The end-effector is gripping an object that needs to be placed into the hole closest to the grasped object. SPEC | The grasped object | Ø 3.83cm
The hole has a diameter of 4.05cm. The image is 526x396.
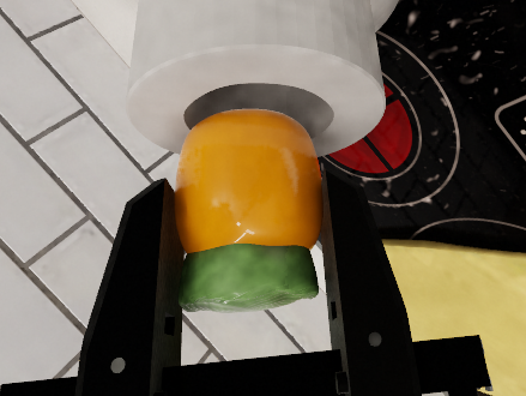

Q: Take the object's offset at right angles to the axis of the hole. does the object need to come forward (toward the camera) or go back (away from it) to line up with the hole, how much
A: forward, 4.1 mm
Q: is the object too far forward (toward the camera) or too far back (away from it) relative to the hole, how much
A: too far back, 4.1 mm
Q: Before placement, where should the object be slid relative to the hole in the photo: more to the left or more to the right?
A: It should be slid more to the right.
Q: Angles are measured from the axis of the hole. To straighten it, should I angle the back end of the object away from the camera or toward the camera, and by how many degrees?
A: Toward the camera, 1.6 degrees
